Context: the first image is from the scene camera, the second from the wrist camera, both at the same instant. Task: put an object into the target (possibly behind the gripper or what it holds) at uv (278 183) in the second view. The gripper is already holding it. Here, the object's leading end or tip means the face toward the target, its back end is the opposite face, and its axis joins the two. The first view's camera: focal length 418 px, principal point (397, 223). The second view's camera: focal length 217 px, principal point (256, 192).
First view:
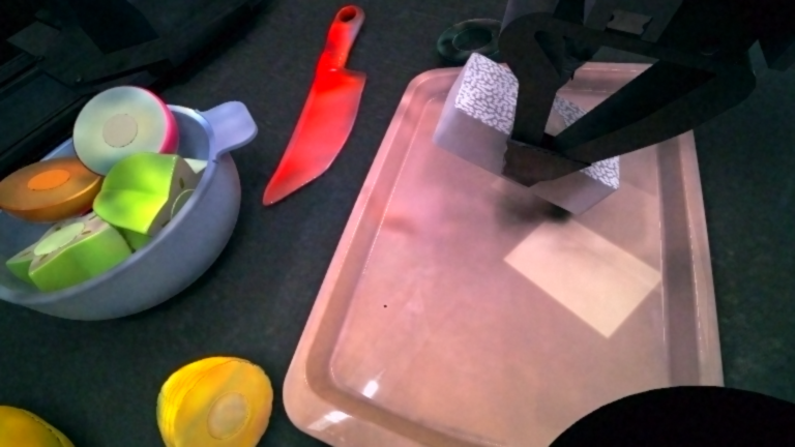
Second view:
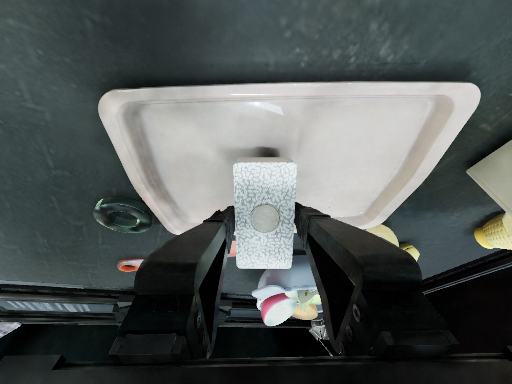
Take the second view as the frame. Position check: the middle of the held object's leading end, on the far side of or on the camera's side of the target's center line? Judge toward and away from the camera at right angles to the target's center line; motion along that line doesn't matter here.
Camera's side
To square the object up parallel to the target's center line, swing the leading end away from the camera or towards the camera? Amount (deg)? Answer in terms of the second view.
Towards, 33°
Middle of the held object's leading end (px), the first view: (513, 151)
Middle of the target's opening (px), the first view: (508, 208)
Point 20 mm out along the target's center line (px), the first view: (507, 179)
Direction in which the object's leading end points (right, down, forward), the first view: [-0.32, 0.46, 0.83]
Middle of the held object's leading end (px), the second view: (263, 207)
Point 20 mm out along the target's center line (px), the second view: (281, 203)
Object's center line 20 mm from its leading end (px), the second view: (264, 218)
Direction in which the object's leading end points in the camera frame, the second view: [0.01, -0.28, 0.96]
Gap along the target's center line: 24 mm
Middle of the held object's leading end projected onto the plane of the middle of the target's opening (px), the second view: (261, 183)
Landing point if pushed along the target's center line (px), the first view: (514, 186)
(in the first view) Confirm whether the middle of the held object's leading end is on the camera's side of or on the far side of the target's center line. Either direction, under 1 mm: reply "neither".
Far side
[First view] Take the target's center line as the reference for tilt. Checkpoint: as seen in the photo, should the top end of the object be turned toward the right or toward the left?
left
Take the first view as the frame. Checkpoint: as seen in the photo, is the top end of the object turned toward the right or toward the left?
right
